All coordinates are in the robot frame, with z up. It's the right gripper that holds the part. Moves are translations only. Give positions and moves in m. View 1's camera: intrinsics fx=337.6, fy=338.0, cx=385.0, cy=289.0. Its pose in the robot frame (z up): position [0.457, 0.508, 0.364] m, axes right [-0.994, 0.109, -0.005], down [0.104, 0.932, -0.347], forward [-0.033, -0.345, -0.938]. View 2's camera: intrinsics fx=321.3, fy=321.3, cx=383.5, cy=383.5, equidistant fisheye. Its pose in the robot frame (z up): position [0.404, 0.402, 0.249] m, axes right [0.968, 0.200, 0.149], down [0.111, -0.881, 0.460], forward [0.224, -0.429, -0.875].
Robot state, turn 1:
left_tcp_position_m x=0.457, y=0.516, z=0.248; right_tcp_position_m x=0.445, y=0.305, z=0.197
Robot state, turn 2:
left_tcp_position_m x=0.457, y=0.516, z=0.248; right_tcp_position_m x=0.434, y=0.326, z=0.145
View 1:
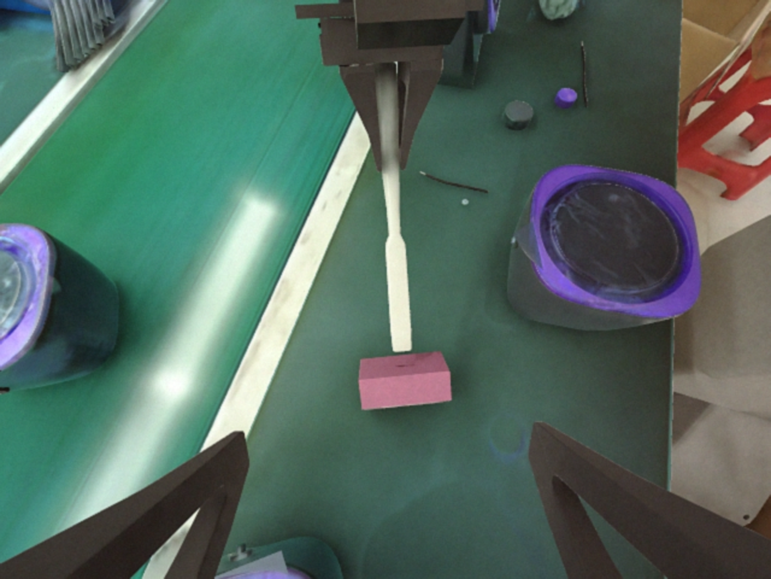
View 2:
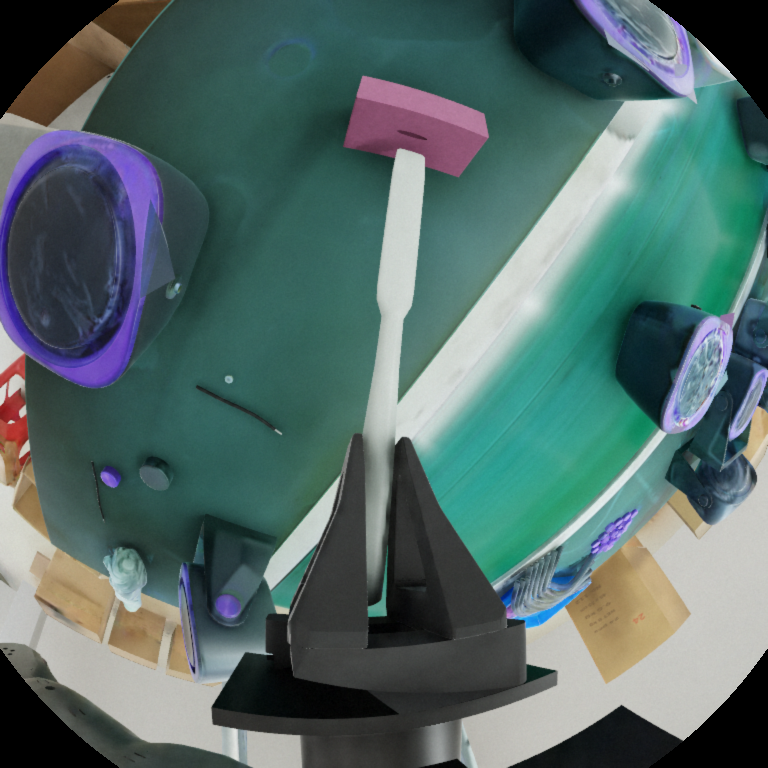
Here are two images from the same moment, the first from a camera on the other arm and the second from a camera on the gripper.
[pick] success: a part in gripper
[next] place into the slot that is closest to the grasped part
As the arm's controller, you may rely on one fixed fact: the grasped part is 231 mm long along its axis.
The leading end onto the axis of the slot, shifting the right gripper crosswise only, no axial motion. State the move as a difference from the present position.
x=-0.001, y=0.002, z=0.002
